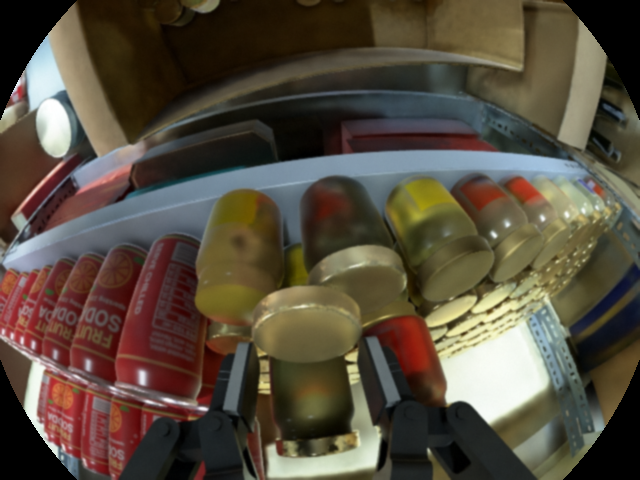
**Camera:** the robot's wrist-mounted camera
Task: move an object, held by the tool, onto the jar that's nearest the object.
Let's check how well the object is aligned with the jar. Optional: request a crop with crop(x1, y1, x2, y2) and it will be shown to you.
crop(100, 120, 440, 460)
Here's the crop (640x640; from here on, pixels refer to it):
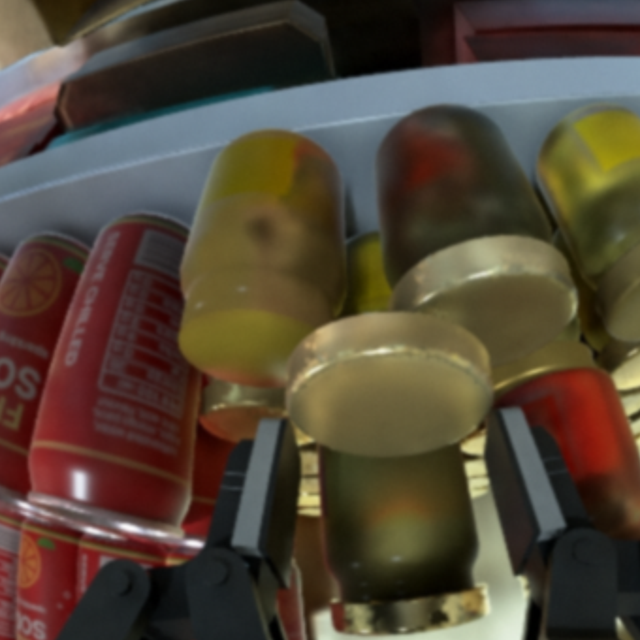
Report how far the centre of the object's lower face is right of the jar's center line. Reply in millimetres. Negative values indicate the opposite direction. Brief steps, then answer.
Leading end at (388, 379), jar at (256, 354)
Gap along the axis ≈ 10.3 mm
Pushed straight on, it lands at (384, 344)
Its miss has a component of 129.3 px right
Scale that way ≈ 3.78 px/mm
Offset = 129.3 / 3.78 = 34.2 mm
Answer: 34.2
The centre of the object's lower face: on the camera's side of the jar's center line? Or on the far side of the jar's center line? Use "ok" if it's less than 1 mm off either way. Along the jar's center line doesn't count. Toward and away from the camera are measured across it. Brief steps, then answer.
Leading end at (388, 379), jar at (256, 354)
Gap along the axis ≈ 10.3 mm
Pushed straight on, it lands at (384, 344)
Its miss has a component of 11.1 px towards the camera
Scale that way ≈ 1.83 px/mm
Offset = 11.1 / 1.83 = 6.1 mm
Answer: Camera's side
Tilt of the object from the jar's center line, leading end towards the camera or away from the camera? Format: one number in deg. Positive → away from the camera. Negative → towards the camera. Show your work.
Leading end at (388, 379)
10 mm back along its center line: (390, 413)
If it were straight, that would be at (393, 416)
The difference has a component of 2.6 px towards the camera
At about 1.56 px/mm, that's 2.6 / 1.56 = 1.7 mm
Its tail end leans asin(1.7 / 10) = 10° that way, so its leading end points away from the camera
Answer: 10
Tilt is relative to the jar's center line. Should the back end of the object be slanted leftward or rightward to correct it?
It should be slanted rightward.
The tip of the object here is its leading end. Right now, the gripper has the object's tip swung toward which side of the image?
Right
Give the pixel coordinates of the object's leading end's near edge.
(403, 309)
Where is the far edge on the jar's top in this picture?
(265, 388)
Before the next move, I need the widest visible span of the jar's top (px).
158
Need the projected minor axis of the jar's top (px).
77
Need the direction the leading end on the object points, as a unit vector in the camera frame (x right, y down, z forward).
[-0.08, -0.57, 0.81]
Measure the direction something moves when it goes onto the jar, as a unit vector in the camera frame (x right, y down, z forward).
[-0.13, -0.71, 0.70]
